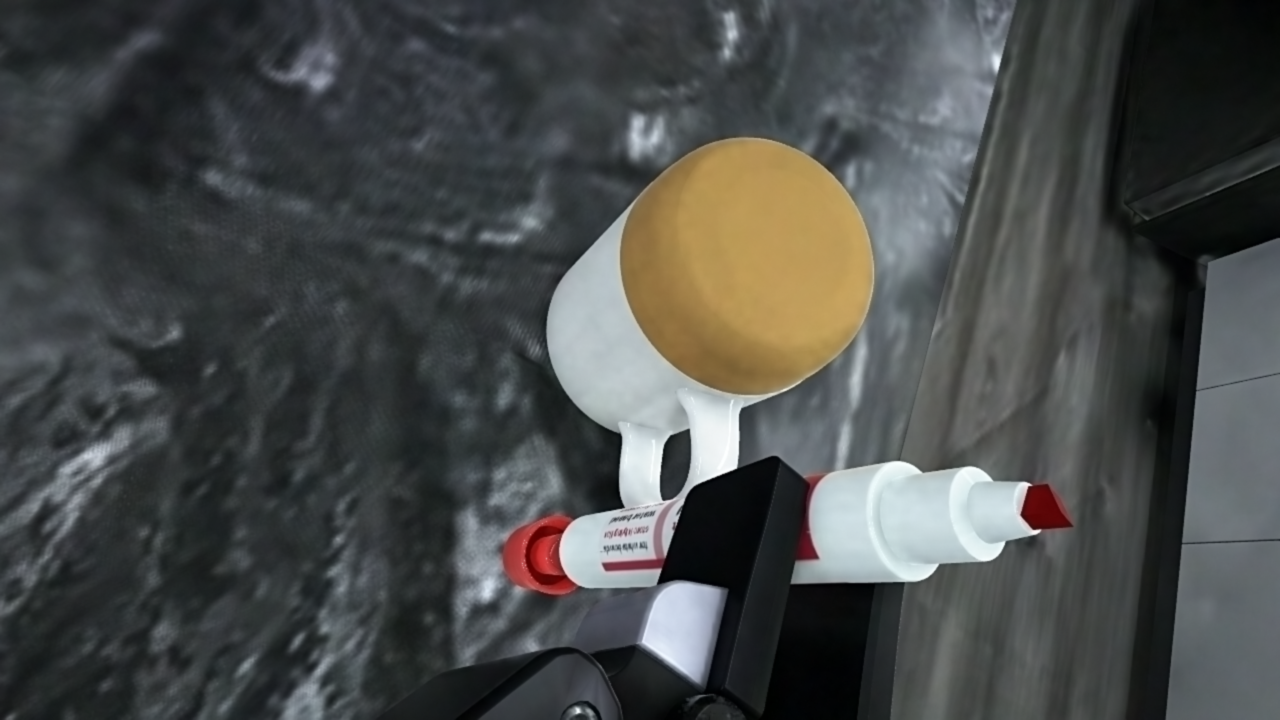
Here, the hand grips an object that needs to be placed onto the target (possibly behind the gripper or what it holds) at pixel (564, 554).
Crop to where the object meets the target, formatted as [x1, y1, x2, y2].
[510, 490, 660, 640]
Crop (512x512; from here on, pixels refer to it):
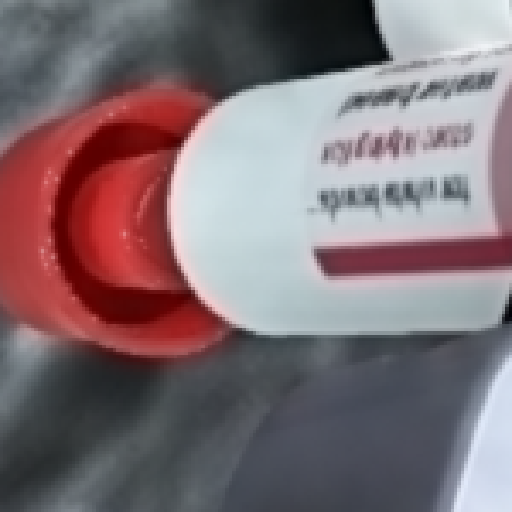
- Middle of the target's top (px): (184, 219)
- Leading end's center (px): (271, 209)
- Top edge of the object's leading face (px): (264, 86)
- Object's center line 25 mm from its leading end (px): (468, 189)
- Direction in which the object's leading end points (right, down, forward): [-0.54, 0.25, 0.80]
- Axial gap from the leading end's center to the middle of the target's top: 2.0 mm
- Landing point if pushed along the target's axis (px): (262, 209)
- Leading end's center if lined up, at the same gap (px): (193, 218)
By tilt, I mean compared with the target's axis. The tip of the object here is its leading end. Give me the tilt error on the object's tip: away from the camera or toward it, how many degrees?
Toward the camera, 10°
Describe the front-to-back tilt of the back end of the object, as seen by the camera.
Leaning away from the camera
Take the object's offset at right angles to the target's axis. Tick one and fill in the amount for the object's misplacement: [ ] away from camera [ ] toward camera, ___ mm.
Away from camera, 5.8 mm
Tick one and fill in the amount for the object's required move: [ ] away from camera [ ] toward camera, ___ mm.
Toward camera, 5.8 mm
